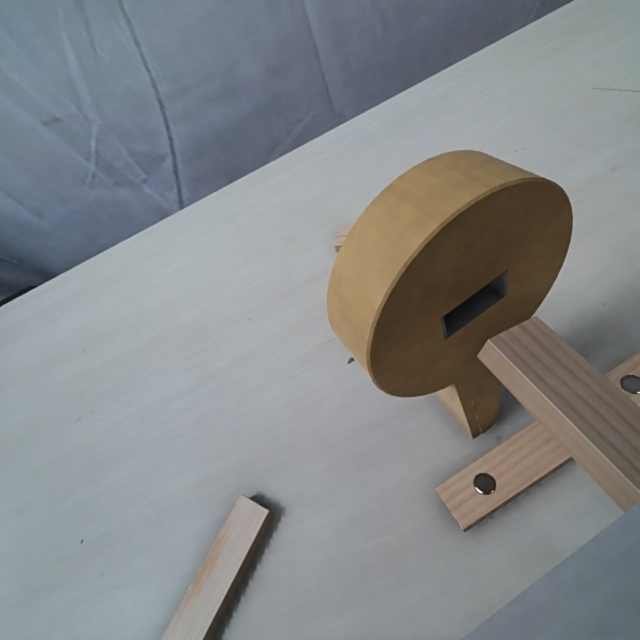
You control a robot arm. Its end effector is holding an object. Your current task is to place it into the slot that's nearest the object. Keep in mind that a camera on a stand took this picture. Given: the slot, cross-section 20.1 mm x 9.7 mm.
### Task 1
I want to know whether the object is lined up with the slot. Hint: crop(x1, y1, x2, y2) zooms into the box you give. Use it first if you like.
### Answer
crop(290, 240, 640, 590)
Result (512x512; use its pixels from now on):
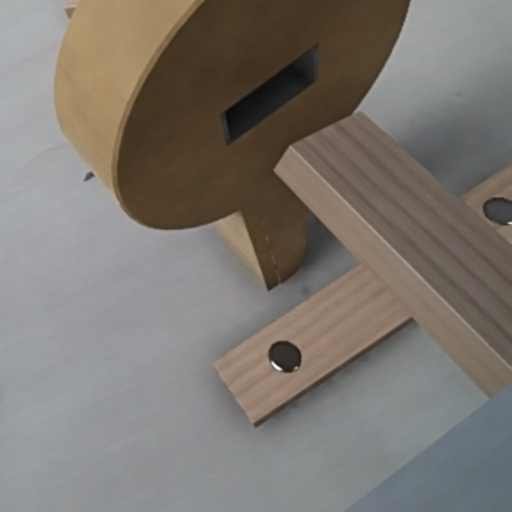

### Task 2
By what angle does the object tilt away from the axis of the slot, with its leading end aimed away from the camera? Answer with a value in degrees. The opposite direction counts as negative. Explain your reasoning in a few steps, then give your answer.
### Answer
If it were straight, the object would be seen about 67° from end-on
It's seen about 76° from end-on
Its tail end leans 76 - 67 = 9° further from the camera, so its leading end points nearer to the camera
So: -9

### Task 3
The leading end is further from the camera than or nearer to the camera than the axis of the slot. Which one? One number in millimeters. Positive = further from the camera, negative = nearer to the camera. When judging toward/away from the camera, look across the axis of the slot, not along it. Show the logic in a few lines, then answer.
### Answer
Leading end at (316, 139), slot at (271, 96)
Gap along the axis ≈ 10.9 mm
Pushed straight in, it lands at (270, 103)
Its miss has a component of 4.7 px further from the camera
Scale that way ≈ 2.63 px/mm
Offset = 4.7 / 2.63 = 1.8 mm
So: 1.8

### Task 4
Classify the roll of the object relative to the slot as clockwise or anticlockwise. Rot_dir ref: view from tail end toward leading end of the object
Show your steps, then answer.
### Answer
Across its leading end, its midline runs from (307, 152) to (325, 126)
Matched to the slot, that would run from (313, 148) to (319, 130)
So it's rolled about 23° clockwise
So: clockwise

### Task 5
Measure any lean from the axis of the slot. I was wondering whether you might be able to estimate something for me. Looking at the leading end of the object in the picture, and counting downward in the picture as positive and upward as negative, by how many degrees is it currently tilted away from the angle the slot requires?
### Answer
-6°

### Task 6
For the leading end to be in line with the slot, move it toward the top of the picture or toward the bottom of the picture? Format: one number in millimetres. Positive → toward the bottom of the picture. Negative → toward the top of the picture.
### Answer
-1.1

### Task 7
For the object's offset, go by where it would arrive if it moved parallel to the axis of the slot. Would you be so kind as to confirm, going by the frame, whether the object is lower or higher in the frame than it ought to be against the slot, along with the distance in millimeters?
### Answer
Lower, 1.1 mm
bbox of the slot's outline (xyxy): [224, 47, 314, 142]
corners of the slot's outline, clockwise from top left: (224, 112), (314, 47), (314, 81), (230, 142)
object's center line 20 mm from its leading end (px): (411, 231)
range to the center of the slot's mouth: 11.6 cm
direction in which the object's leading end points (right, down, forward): [-0.49, -0.69, 0.53]
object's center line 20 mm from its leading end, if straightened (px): (419, 220)
